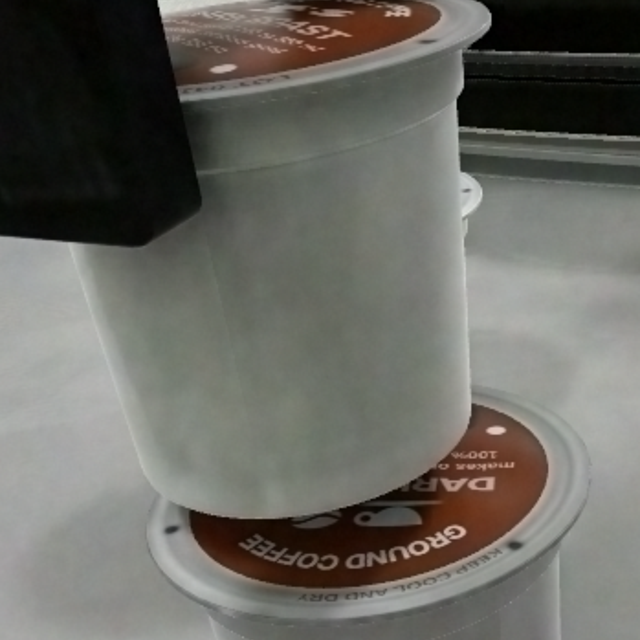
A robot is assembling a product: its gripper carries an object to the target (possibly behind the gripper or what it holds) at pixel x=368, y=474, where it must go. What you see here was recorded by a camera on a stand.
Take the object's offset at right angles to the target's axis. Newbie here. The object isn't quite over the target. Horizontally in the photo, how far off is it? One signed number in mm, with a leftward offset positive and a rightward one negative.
+5.8 mm
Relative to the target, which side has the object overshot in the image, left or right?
Left
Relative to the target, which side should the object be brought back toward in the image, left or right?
Right
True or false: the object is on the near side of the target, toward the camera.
False
